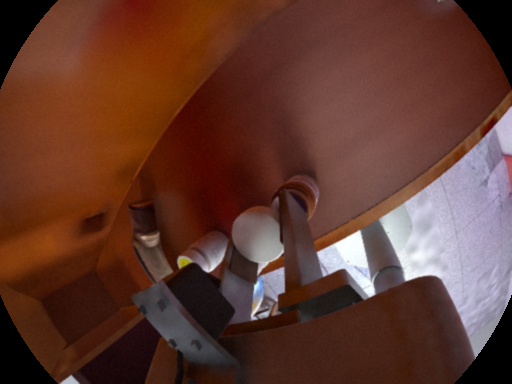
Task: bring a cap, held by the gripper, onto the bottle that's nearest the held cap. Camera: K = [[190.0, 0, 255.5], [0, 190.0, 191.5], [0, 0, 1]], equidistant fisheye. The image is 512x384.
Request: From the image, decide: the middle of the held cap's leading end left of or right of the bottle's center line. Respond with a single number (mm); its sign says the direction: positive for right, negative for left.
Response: -11.9
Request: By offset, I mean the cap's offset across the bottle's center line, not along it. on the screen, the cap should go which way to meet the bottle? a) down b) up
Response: b
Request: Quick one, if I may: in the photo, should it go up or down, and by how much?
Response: Up, 8.3 mm
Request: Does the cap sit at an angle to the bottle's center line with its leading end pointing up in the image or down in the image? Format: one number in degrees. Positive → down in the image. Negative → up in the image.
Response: 3
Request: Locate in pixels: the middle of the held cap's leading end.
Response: (262, 232)
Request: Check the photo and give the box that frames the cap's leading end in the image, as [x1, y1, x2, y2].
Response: [238, 205, 289, 255]
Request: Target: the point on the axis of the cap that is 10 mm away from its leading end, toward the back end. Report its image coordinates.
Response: (257, 238)
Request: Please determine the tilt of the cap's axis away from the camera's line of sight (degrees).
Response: 30 degrees
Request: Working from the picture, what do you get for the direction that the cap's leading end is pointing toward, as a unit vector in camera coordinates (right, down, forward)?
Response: [0.35, -0.19, 0.92]
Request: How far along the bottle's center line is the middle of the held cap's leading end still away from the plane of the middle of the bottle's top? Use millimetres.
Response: 22.9 mm
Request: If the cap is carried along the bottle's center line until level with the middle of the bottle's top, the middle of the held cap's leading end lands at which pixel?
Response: (273, 219)
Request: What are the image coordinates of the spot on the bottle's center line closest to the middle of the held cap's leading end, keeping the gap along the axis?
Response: (280, 223)
